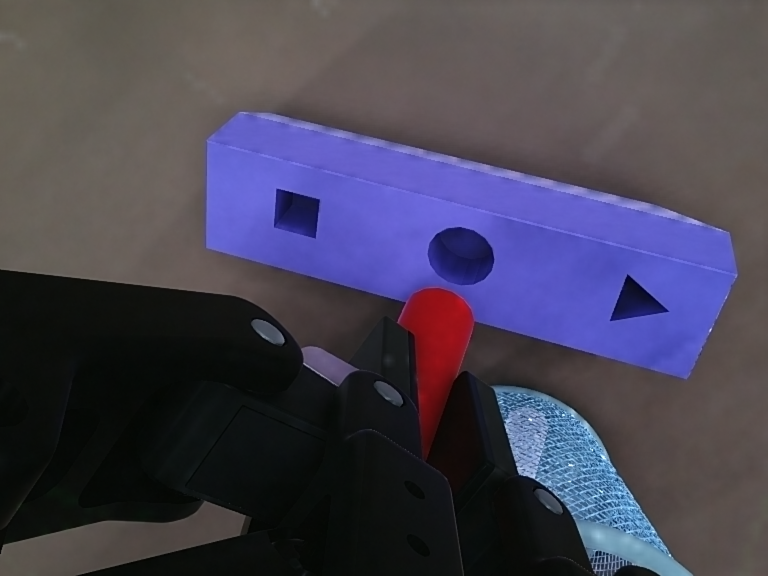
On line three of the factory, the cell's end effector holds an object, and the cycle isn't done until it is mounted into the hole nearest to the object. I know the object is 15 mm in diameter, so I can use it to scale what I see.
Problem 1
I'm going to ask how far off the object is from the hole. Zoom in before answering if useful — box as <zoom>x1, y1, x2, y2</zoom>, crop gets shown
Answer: <zoom>320, 150, 570, 400</zoom>
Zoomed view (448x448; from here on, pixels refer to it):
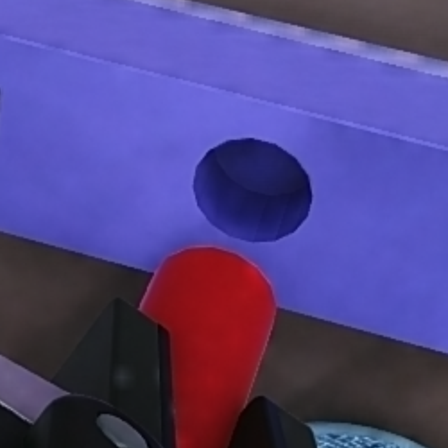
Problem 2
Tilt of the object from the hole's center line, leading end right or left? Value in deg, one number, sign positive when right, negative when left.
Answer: +1
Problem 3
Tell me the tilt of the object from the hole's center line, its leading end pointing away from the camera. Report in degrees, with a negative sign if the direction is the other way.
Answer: -9
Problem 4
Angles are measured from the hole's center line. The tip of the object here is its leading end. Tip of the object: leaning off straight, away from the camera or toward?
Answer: Toward
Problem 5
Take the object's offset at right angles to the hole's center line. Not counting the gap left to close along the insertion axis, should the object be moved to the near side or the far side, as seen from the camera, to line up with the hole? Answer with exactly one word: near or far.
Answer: far
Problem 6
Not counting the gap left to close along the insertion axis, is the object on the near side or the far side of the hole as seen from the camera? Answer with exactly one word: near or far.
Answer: near
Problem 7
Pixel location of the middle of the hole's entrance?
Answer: [252, 191]
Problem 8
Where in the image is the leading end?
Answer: [217, 289]
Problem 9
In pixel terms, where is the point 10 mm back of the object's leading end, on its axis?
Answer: [194, 347]
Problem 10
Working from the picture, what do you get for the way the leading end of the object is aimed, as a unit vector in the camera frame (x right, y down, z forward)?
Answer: [0.31, -0.63, 0.71]
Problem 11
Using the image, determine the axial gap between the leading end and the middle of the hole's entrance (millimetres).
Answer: 30
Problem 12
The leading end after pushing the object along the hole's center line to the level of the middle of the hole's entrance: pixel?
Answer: [261, 167]
